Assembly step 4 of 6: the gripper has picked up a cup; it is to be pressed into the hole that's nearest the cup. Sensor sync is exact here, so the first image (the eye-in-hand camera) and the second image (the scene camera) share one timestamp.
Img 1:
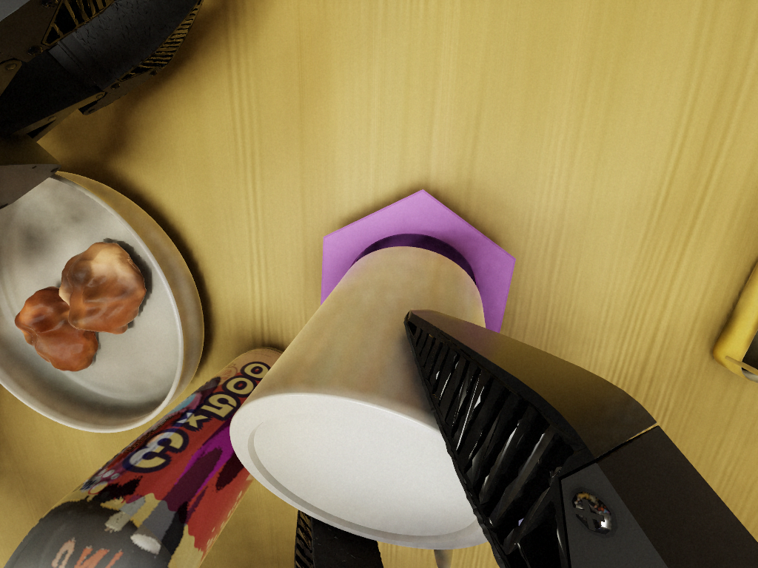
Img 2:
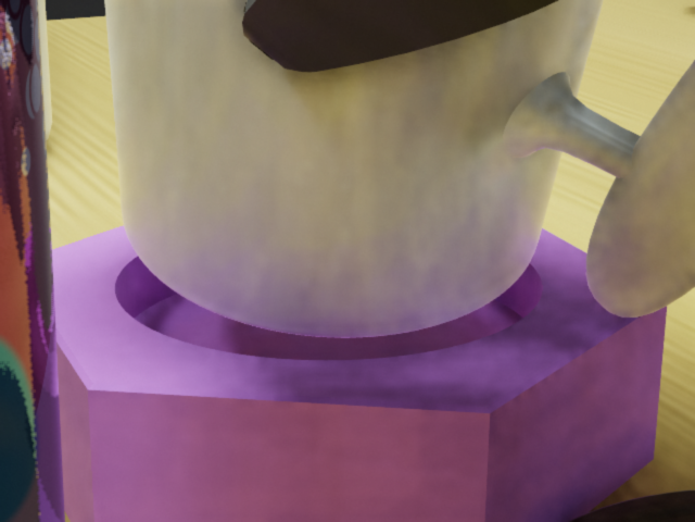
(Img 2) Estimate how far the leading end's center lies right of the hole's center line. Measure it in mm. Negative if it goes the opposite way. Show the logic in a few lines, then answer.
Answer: Leading end at [331, 212], hole at [329, 278]
Gap along the axis ≈ 13.1 mm
Pushed straight in, it lands at [330, 278]
Its miss has a component of 0.9 px right
Scale that way ≈ 5.28 px/mm
Offset = 0.9 / 5.28 = 0.2 mm
=> 0.2
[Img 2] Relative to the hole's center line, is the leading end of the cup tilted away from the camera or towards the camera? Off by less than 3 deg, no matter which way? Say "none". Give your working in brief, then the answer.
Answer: If it were straight, the cup would be seen about 73° from end-on
It's seen about 55° from end-on
Its back end leans 73 - 55 = 18° towards the camera, so its leading end points away from the camera
=> away
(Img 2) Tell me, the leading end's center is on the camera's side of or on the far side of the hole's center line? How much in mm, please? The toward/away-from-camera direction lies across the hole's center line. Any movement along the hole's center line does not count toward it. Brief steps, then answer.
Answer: Img 2: leading end at [331, 212], hole at [329, 278]
Img 1: leading end at [407, 307], hole at [409, 299]
Let g be the gap along the axis, d the offset away from img 2's camera, and s the offset to the right in img 2
s ≈ 0.2 mm
In img 2 it looks 12.4 mm out along the axis: 0.94 g + 0.34 d = 12.4
In img 1 it looks 4.0 mm out along the axis: 0.31 g - 0.9 d + 0.3 s = 4.0
Solving: g = 13.1 mm, d = 0.1 mm
=> far side, 0.1 mm
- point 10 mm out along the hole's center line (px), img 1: [407, 305]
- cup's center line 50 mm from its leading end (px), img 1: [389, 379]
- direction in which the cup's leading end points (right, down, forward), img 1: [0.23, -0.54, 0.81]
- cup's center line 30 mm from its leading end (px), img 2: [346, 72]
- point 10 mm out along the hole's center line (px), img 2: [330, 228]
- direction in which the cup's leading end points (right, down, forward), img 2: [-0.09, 0.79, 0.60]
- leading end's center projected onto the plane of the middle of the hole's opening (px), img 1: [409, 299]
